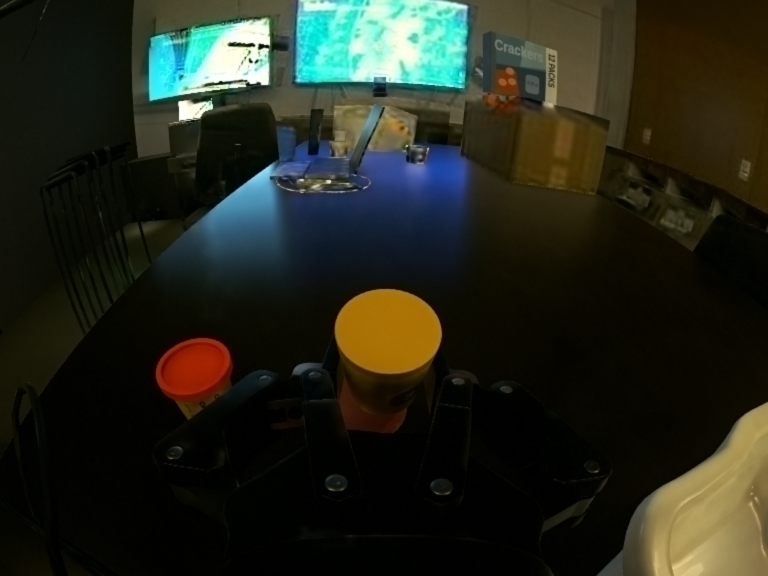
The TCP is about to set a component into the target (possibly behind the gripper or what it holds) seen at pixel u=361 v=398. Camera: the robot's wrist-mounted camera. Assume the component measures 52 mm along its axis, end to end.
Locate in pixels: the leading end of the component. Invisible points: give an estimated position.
x=382, y=385
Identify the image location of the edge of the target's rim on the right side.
x=400, y=399
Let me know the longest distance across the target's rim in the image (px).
78 px
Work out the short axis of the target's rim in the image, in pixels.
59 px
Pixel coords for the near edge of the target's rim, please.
x=358, y=430
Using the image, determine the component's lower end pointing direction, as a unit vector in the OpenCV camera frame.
[-0.05, 0.70, 0.71]
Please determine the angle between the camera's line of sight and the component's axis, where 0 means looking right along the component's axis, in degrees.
28°
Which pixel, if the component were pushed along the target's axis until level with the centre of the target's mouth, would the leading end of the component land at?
x=381, y=400
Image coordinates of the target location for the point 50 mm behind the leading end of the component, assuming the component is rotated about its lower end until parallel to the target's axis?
x=388, y=310
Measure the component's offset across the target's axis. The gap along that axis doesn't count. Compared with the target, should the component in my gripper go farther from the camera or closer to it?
It should go farther from the camera.
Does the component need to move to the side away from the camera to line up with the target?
Yes
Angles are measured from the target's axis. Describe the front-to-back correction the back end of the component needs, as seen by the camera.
Leaning away from the camera
